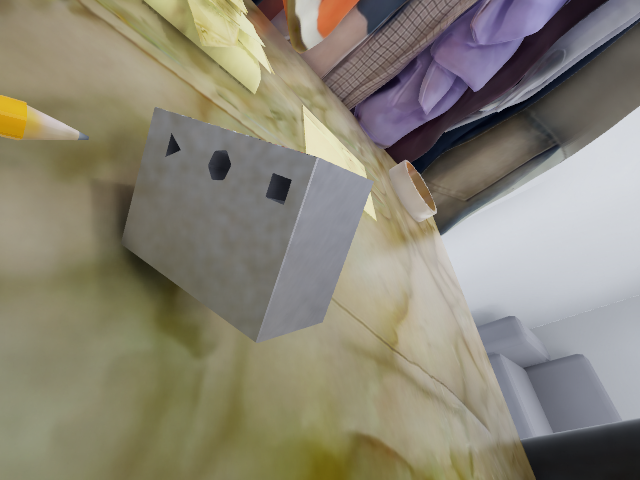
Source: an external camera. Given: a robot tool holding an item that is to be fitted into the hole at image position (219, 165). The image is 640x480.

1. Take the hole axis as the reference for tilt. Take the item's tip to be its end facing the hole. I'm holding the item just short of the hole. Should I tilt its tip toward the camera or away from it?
Away from the camera.

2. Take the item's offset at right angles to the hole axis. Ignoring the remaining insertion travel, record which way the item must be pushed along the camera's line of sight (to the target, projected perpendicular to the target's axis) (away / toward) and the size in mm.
Toward, 10 mm

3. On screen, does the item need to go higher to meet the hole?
Yes
